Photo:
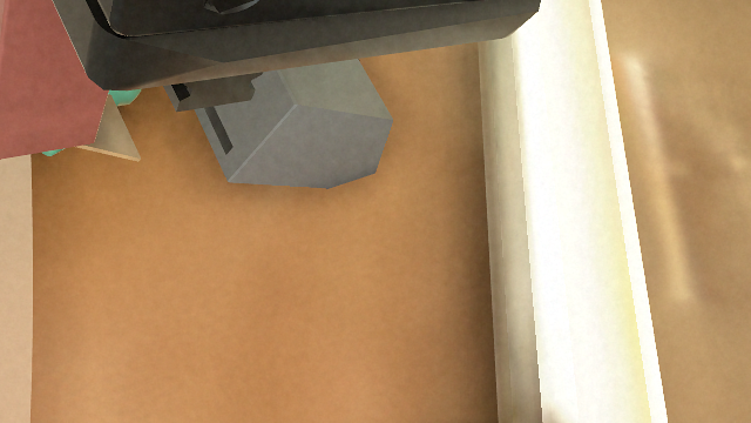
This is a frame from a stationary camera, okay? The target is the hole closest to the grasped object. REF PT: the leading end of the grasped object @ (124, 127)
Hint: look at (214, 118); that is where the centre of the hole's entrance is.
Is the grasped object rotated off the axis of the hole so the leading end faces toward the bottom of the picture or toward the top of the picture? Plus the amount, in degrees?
down, 7.0°
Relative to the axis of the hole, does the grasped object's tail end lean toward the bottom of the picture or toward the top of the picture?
up
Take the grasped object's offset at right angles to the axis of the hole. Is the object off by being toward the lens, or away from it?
Away from the lens, 2 mm.
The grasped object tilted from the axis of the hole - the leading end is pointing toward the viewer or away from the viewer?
away
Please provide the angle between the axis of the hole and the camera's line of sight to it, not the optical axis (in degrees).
51.7°
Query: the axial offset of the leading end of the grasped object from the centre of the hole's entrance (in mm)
23 mm
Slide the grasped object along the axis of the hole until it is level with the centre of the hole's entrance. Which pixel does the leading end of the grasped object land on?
(207, 136)
